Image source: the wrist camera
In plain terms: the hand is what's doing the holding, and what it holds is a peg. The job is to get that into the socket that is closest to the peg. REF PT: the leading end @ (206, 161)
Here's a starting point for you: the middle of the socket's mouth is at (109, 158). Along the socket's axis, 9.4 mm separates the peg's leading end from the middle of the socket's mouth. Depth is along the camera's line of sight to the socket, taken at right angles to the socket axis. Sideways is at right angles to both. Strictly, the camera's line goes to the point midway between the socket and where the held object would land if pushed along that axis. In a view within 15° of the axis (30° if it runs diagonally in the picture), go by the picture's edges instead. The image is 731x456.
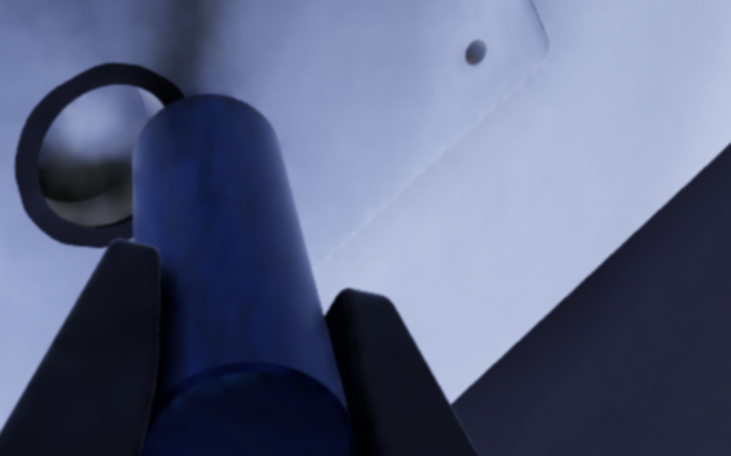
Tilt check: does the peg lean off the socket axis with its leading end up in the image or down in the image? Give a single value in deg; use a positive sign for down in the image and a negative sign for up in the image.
-19
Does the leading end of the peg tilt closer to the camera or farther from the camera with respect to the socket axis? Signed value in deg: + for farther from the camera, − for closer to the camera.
17
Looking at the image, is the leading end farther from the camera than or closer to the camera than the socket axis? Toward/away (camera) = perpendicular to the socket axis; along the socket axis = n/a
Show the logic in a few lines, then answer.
Leading end at (206, 161), socket at (109, 158)
Gap along the axis ≈ 9.4 mm
Pushed straight in, it lands at (167, 132)
Its miss has a component of 29.3 px farther from the camera
Scale that way ≈ 7.45 px/mm
Offset = 29.3 / 7.45 = 3.9 mm
Final answer: Farther
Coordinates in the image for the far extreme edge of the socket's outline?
(160, 196)
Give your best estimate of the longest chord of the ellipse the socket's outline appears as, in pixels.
154
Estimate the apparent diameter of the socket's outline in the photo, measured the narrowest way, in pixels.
128
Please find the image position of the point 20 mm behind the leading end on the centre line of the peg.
(218, 254)
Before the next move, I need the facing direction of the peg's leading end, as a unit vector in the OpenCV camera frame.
[-0.04, -0.46, 0.89]
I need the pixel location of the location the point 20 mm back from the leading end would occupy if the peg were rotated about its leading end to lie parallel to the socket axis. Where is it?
(308, 235)
